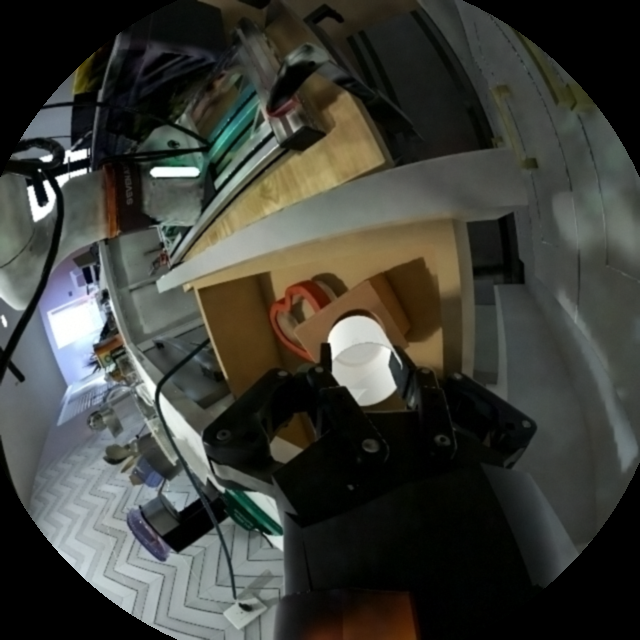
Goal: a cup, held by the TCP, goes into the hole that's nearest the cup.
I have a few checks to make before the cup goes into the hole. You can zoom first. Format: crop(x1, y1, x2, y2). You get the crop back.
crop(300, 290, 420, 410)
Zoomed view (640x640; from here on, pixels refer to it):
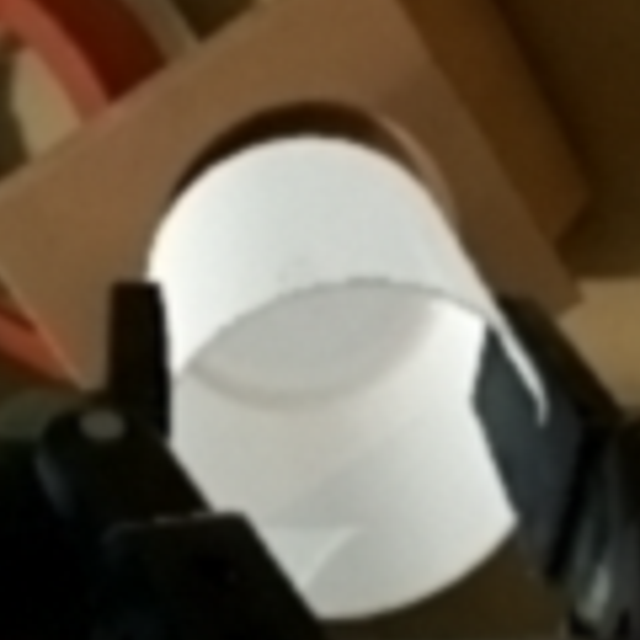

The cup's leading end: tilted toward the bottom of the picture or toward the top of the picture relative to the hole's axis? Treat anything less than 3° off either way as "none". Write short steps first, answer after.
Leading end at [299, 274]
30 mm back along its center line: [327, 380]
If it were straight, that would be at [339, 327]
The difference has a component of 55.4 px toward the bottom of the picture
At about 7.68 px/mm, that's 55.4 / 7.68 = 7.2 mm
Its tail end leans asin(7.2 / 30) = 14° that way, so its leading end points toward the top of the picture
=> Up
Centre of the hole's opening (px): [312, 254]
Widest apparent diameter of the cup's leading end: 297 px
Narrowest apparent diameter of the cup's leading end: 263 px
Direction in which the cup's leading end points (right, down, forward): [0.02, -0.36, 0.93]
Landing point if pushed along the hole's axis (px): [289, 261]
